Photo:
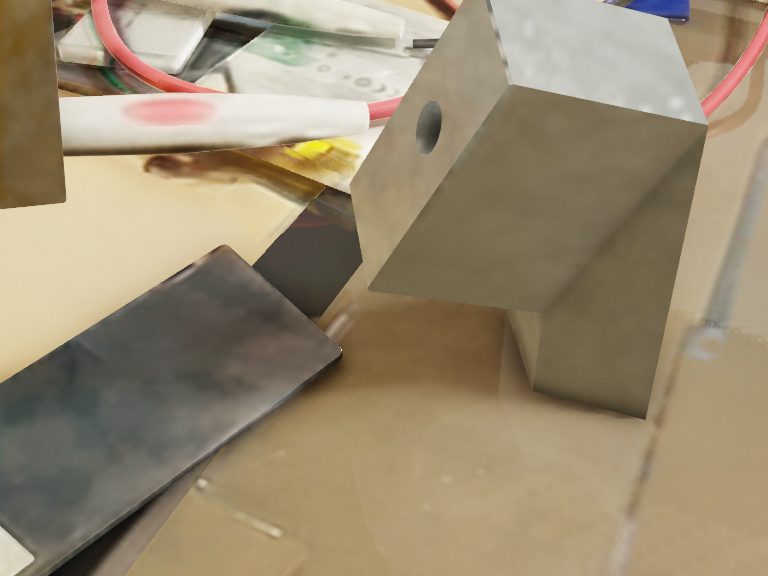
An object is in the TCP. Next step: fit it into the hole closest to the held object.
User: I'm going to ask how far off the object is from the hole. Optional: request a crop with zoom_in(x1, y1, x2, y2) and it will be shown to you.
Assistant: zoom_in(240, 0, 530, 290)
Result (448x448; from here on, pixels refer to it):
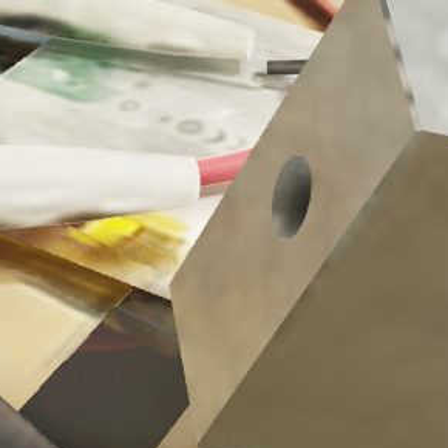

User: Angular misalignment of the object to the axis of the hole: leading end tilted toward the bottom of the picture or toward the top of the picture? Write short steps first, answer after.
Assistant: Leading end at [192, 181]
20 mm back along its center line: [34, 186]
If it were straight, that would be at [40, 152]
The difference has a component of 34.5 px toward the bottom of the picture
At about 8.38 px/mm, that's 34.5 / 8.38 = 4.1 mm
Its back end leans asin(4.1 / 20) = 12° that way, so its leading end points toward the top of the picture
Final answer: up

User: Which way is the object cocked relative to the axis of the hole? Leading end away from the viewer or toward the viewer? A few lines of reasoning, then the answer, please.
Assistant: If it were straight, the object would be seen about 67° from end-on
It's seen about 72° from end-on
Its back end leans 72 - 67 = 5° away from the viewer, so its leading end points toward the viewer
Final answer: toward

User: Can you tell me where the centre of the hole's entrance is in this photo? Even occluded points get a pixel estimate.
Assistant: [291, 197]

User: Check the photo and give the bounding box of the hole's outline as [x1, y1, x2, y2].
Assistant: [271, 154, 311, 239]

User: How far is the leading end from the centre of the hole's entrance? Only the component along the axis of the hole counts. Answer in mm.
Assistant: 13.8 mm

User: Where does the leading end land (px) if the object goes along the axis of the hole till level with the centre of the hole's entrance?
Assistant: [291, 199]
